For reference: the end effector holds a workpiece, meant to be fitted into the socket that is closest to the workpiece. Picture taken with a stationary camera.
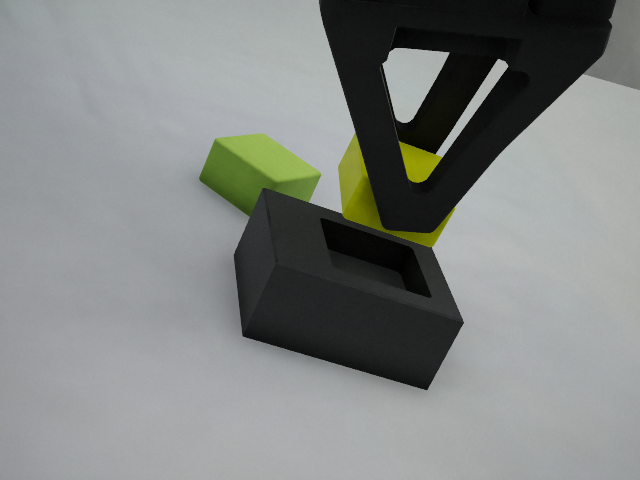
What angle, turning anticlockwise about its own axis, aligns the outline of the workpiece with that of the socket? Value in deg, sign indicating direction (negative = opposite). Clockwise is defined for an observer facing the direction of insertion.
+2

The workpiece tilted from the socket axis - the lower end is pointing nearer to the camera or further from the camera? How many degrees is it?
8° further

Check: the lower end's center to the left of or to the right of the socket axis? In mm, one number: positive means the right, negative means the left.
-4

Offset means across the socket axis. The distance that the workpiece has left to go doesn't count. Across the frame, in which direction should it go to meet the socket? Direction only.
right

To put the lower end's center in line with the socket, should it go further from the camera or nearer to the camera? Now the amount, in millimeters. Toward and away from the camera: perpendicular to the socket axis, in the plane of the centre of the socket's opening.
10 mm nearer

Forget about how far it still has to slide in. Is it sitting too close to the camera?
No

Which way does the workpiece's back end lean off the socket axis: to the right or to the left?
right

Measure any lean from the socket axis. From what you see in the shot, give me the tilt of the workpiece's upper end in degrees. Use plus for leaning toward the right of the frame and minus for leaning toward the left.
2°

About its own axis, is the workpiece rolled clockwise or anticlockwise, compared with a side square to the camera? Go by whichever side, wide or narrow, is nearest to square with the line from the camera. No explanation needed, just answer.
anticlockwise
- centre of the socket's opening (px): [374, 256]
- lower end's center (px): [383, 207]
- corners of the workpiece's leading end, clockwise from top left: [336, 166], [422, 196], [433, 250], [341, 219]
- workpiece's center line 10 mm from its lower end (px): [398, 179]
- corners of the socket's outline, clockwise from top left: [319, 216], [412, 247], [433, 299], [332, 267]
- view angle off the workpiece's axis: 62°
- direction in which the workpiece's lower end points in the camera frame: [-0.39, 0.76, 0.51]
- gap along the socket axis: 11 mm
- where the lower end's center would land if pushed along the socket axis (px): [368, 238]
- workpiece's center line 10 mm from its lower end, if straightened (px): [398, 177]
